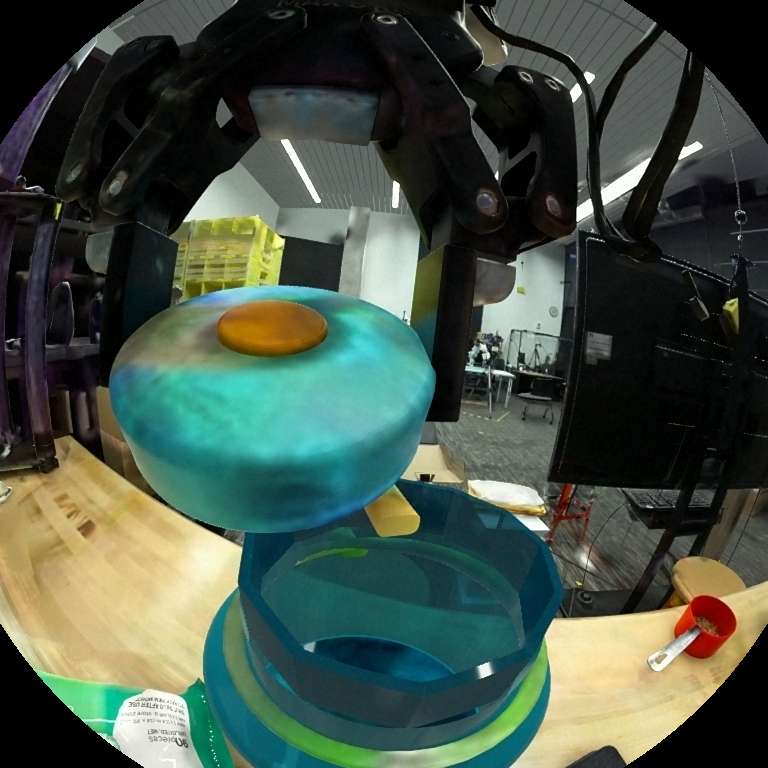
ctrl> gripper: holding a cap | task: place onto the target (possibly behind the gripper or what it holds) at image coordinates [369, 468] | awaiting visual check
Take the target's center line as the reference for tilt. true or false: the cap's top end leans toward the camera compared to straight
true
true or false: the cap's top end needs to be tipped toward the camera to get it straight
false
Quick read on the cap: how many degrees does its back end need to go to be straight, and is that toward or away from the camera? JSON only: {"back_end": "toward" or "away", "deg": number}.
{"back_end": "away", "deg": 26}
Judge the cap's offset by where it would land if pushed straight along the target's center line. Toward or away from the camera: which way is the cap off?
Toward the camera
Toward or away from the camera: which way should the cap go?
Away from the camera
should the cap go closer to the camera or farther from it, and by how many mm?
farther from the camera, 1.5 mm
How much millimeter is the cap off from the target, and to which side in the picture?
24.6 mm to the left
